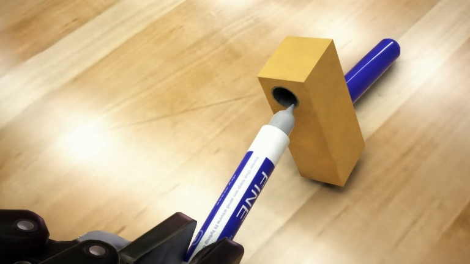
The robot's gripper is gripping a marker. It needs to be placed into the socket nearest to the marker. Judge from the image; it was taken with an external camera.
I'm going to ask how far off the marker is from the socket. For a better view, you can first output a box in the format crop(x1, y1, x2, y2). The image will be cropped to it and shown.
crop(230, 80, 350, 200)
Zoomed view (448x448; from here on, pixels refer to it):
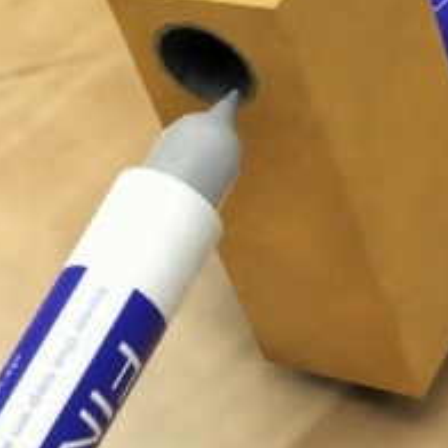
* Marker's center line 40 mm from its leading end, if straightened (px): (39, 389)
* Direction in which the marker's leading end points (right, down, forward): [0.49, -0.77, 0.40]
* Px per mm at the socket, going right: 9.7
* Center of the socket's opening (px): (204, 65)
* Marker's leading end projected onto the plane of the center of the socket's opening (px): (244, 81)
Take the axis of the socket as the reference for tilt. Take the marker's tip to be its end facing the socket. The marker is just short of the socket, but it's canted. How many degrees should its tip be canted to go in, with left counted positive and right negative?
-2.7°
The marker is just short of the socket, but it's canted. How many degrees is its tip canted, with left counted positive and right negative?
+2.7°
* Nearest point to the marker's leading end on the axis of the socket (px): (197, 76)
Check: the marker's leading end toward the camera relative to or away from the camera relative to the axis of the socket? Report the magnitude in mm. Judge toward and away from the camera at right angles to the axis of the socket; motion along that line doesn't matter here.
Toward, 1.6 mm
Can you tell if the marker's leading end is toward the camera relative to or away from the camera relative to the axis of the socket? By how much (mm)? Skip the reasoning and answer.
Toward, 1.6 mm
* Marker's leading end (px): (236, 92)
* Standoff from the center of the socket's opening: 1.7 mm
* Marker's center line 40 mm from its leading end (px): (47, 411)
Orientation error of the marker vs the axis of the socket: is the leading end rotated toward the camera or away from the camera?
Toward
